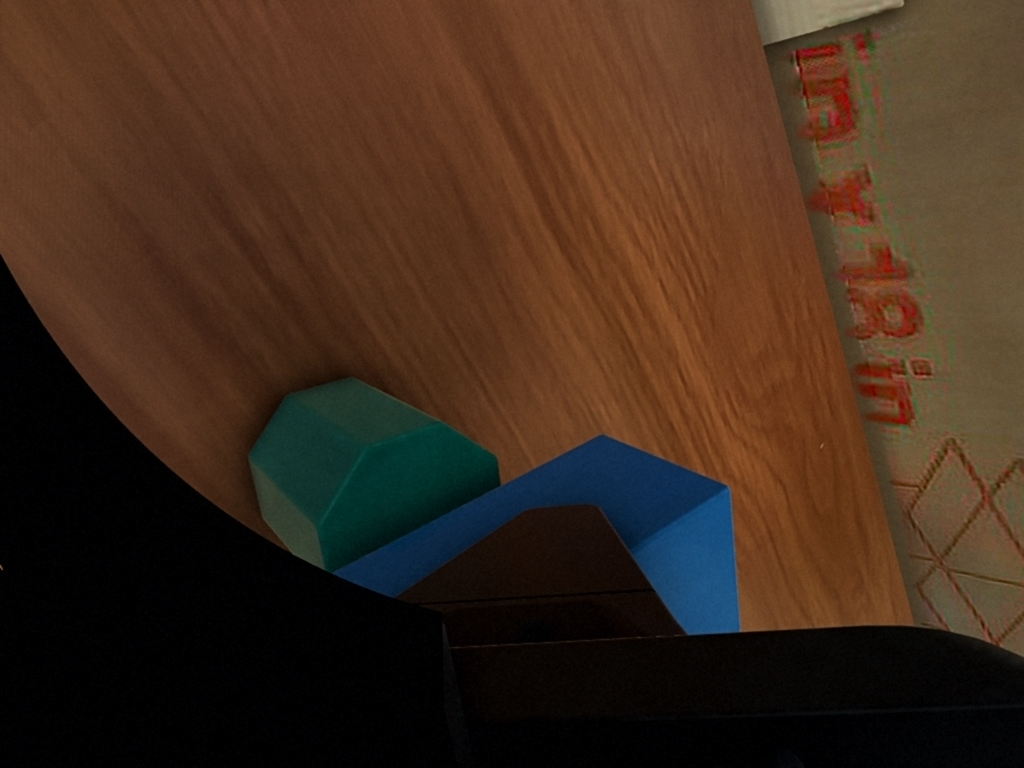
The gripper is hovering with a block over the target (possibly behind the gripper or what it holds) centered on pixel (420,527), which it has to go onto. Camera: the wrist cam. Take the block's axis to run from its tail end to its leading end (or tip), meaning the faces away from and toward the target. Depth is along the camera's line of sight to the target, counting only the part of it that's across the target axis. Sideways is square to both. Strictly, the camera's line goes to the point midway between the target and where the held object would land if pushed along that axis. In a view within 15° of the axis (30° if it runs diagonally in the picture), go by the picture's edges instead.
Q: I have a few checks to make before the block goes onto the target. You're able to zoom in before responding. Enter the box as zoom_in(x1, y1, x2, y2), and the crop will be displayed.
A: zoom_in(250, 328, 690, 768)
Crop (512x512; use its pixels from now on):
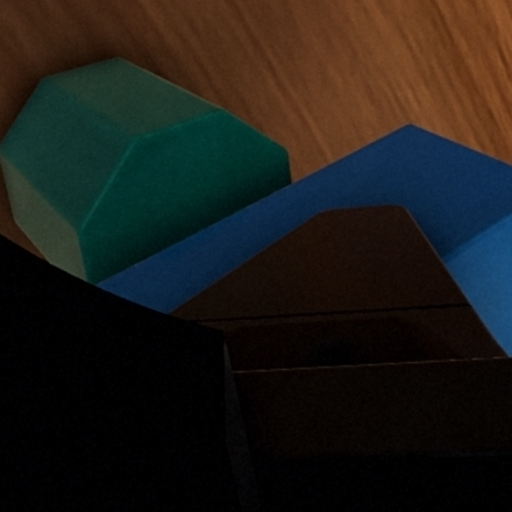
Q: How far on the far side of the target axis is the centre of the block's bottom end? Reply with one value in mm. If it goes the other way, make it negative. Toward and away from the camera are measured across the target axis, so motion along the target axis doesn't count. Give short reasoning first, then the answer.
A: Leading end at [268, 285], target at [198, 232]
Gap along the axis ≈ 11.5 mm
Pushed straight on, it lands at [228, 255]
Its miss has a component of 38.1 px to the far side
Scale that way ≈ 5.24 px/mm
Offset = 38.1 / 5.24 = 7.3 mm
=> 7.3
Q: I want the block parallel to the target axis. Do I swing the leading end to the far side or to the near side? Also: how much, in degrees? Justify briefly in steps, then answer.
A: Leading end at [268, 285]
10 mm back along its center line: [308, 317]
If it were straight, that would be at [307, 316]
The difference has a component of 1.1 px to the far side
At about 5.36 px/mm, that's 1.1 / 5.36 = 0.2 mm
Its tail end leans asin(0.2 / 10) = 1° that way, so its leading end points to the near side
=> far side, 1 deg
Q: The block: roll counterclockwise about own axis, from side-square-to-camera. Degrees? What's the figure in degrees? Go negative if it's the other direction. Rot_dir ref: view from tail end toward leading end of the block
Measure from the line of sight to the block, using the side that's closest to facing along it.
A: -31
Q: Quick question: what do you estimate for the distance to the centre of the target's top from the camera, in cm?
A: 13.2 cm
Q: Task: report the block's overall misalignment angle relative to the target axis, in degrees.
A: 1 deg
